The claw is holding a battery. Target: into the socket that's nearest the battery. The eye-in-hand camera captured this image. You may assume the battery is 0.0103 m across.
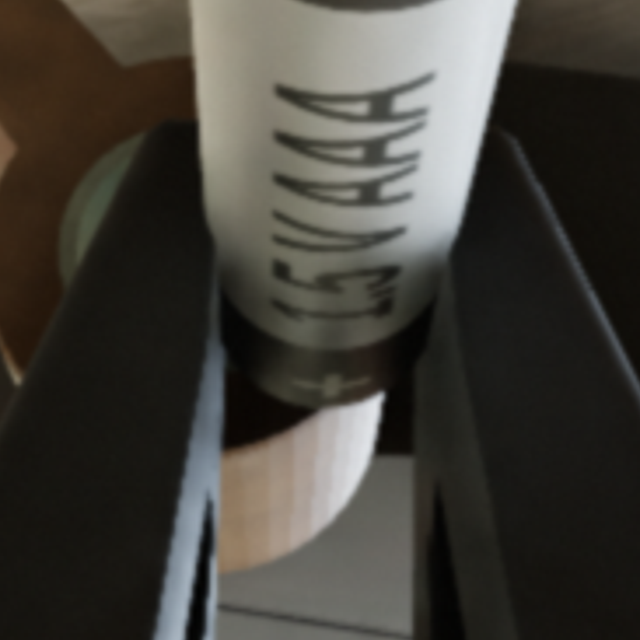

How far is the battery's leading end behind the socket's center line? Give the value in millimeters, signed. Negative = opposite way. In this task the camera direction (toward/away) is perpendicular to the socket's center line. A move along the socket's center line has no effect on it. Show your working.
Leading end at [323, 311], socket at [193, 247]
Gap along the axis ≈ 6.3 mm
Pushed straight in, it lands at [320, 349]
Its miss has a component of 105.1 px toward the viewer
Scale that way ≈ 19.34 px/mm
Offset = 105.1 / 19.34 = 5.4 mm
Answer: -5.4
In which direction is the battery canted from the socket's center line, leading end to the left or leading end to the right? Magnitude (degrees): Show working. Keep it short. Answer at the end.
Leading end at [323, 311]
30 mm back along its center line: [347, 40]
If it were straight, that would be at [342, 51]
The difference has a component of 5.5 px to the right
At about 29.84 px/mm, that's 5.5 / 29.84 = 0.2 mm
Its back end leans asin(0.2 / 30) = 0° that way
Answer: 0°
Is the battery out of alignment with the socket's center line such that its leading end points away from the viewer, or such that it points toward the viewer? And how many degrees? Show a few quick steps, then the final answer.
Leading end at [323, 311]
30 mm back along its center line: [347, 40]
If it were straight, that would be at [342, 51]
The difference has a component of 10.3 px away from the viewer
At about 27.34 px/mm, that's 10.3 / 27.34 = 0.4 mm
Its back end leans asin(0.4 / 30) = 1° that way, so its leading end points toward the viewer
Answer: toward, 1°
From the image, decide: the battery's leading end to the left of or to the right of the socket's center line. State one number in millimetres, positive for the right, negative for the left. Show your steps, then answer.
Leading end at [323, 311], socket at [193, 247]
Gap along the axis ≈ 6.3 mm
Pushed straight in, it lands at [320, 349]
Its miss has a component of 124.6 px to the right
Scale that way ≈ 20.2 px/mm
Offset = 124.6 / 20.2 = 6.2 mm
Answer: 6.2
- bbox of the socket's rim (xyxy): [76, 139, 308, 359]
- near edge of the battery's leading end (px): [327, 416]
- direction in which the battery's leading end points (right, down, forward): [-0.03, 0.38, 0.92]
